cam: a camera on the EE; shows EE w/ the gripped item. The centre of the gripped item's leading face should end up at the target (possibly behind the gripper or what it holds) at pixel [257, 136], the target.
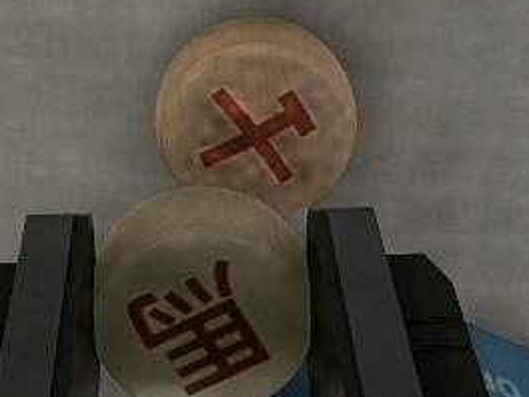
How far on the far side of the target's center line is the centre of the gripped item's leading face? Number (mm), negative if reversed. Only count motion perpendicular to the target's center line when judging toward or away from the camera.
10
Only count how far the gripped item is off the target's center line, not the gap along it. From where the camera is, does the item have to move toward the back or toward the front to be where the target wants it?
front
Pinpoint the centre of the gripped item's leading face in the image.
[201, 276]
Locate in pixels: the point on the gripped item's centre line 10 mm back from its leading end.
[202, 326]
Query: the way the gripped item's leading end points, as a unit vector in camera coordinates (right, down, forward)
[-0.01, -0.39, 0.92]
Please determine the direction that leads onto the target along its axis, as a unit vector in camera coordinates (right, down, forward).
[-0.01, -0.39, 0.92]
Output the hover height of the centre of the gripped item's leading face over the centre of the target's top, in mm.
16 mm
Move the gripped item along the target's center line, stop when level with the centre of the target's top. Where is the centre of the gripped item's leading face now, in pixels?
[199, 209]
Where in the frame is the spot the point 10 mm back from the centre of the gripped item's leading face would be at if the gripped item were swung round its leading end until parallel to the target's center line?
[202, 325]
